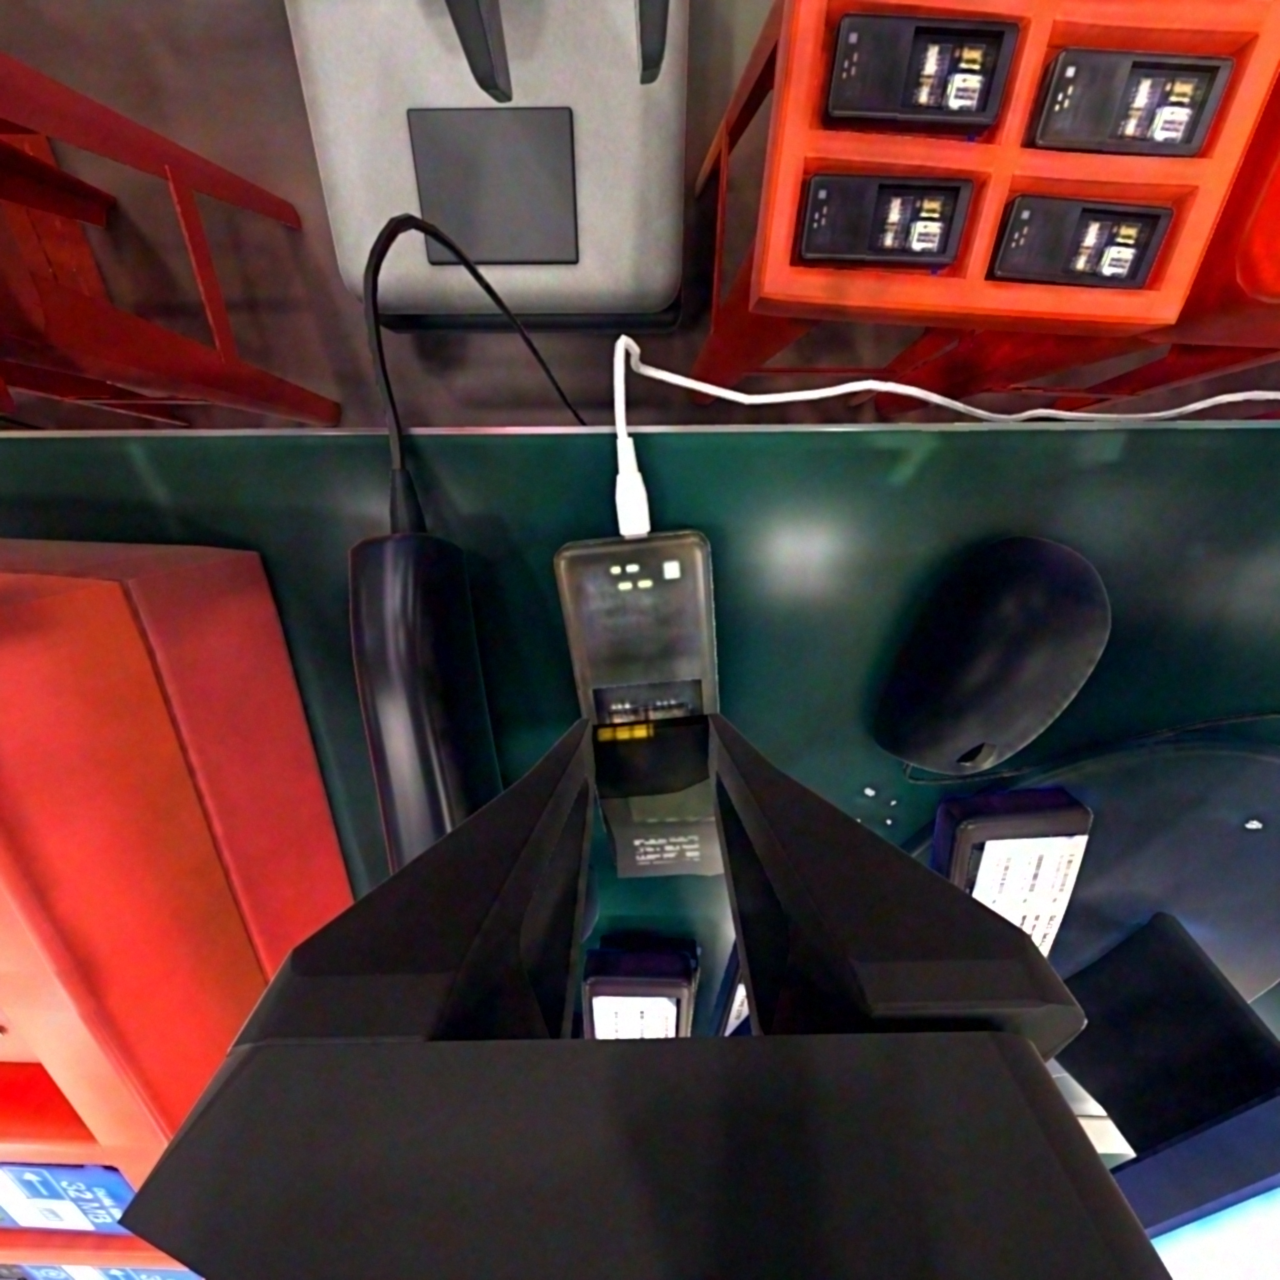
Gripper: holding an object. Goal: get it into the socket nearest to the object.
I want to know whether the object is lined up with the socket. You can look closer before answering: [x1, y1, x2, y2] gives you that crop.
[510, 570, 830, 890]
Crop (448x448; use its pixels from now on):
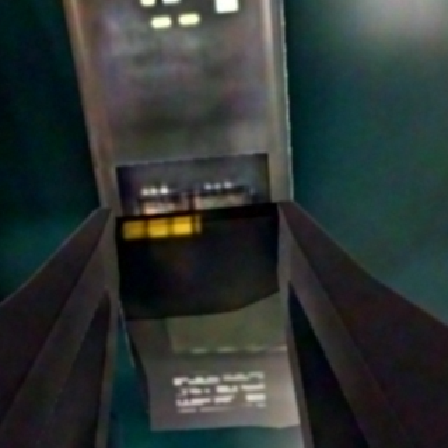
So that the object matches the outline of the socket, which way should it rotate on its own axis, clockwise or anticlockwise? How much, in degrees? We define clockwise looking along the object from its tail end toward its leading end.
0.7° clockwise
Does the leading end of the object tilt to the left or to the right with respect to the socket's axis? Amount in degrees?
0.2° right
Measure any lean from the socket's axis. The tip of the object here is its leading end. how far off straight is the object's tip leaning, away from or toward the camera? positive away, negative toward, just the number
-6.1°
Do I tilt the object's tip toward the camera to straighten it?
No.
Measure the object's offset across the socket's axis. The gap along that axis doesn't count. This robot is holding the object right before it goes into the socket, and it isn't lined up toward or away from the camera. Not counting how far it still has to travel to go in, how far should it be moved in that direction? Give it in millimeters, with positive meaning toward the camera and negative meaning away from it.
-4.9 mm
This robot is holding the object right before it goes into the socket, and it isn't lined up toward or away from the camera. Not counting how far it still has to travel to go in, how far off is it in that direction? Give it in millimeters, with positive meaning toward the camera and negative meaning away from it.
+4.9 mm
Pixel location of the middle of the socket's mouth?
[202, 257]
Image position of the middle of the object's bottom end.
[207, 307]
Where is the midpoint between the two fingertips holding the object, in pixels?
[196, 229]
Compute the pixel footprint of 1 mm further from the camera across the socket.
3.3
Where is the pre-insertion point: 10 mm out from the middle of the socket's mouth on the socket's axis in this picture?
[203, 283]
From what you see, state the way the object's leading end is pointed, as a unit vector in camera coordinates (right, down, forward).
[0.01, -0.46, 0.89]
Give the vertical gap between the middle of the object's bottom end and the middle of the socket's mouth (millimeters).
23.9
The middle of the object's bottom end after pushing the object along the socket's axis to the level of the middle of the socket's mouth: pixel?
[204, 241]
